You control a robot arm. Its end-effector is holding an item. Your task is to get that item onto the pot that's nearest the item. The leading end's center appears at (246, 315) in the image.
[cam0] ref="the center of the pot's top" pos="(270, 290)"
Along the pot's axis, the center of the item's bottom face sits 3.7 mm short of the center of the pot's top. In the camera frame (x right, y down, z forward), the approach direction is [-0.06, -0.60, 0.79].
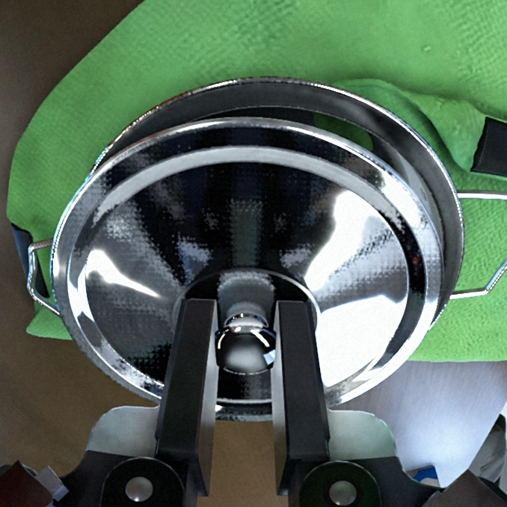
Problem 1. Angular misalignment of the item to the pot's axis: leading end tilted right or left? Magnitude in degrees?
0°
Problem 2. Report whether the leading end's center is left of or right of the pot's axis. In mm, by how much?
5.9 mm left
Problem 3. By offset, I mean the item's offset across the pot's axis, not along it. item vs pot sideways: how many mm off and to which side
5.9 mm, left
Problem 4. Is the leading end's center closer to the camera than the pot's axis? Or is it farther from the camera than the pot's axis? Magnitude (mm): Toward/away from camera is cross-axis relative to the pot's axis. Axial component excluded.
4.8 mm farther
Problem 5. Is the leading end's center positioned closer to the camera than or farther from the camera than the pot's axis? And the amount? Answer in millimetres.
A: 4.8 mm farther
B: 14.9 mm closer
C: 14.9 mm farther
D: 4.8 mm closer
A
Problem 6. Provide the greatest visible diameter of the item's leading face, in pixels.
387
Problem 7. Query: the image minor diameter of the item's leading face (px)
298
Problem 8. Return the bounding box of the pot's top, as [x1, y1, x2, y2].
[70, 76, 465, 401]
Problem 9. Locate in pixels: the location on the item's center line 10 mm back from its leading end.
(246, 346)
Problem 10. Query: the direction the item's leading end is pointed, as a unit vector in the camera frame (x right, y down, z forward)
[-0.06, -0.61, 0.79]
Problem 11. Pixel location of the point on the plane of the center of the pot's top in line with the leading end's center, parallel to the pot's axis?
(246, 304)
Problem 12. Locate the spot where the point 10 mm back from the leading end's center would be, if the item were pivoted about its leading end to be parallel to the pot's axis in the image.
(245, 346)
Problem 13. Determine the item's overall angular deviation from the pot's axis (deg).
0
